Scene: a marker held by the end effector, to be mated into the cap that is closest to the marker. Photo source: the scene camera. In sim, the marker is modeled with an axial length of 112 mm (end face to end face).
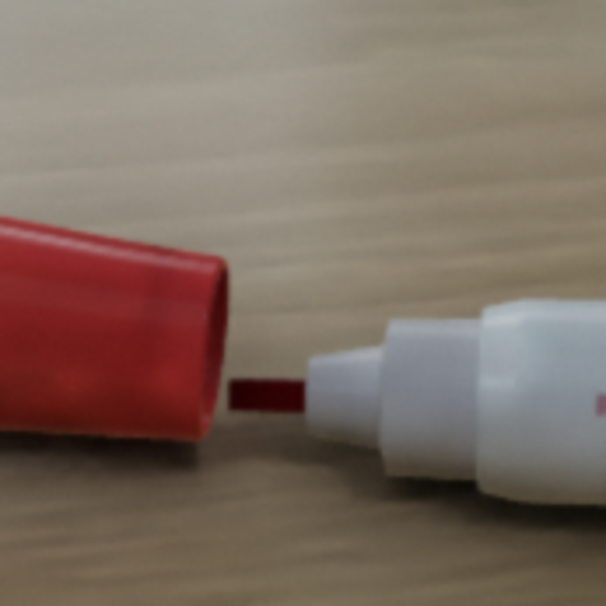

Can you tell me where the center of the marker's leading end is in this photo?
(231, 394)
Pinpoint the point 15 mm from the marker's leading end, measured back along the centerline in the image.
(412, 398)
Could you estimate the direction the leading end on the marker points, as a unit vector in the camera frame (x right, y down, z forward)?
[-0.99, -0.02, 0.14]
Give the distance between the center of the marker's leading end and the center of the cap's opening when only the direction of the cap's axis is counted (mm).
1.8 mm
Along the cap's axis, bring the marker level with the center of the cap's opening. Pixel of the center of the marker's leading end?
(209, 391)
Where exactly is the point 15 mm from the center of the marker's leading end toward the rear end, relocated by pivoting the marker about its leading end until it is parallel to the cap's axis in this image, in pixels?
(412, 415)
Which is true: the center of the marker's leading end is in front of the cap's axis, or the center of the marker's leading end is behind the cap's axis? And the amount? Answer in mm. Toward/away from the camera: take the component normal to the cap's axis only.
Hard to tell from this view: somewhere between 5.0 mm in front and 6.0 mm behind. A closer look or another angle would help.
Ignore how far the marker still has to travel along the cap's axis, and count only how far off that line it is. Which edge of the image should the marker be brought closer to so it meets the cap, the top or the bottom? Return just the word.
top
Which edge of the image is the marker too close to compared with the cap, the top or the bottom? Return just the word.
bottom
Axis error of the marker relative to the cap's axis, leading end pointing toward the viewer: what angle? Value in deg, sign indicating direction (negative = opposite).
-3
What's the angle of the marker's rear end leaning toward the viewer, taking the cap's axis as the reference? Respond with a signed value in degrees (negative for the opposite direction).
3
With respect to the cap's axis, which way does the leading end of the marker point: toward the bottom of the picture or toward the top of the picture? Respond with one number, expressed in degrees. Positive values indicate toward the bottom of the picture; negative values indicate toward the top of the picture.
5
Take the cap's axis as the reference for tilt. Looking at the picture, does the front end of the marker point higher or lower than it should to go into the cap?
lower
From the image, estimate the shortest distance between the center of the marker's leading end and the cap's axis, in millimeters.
3.5 mm
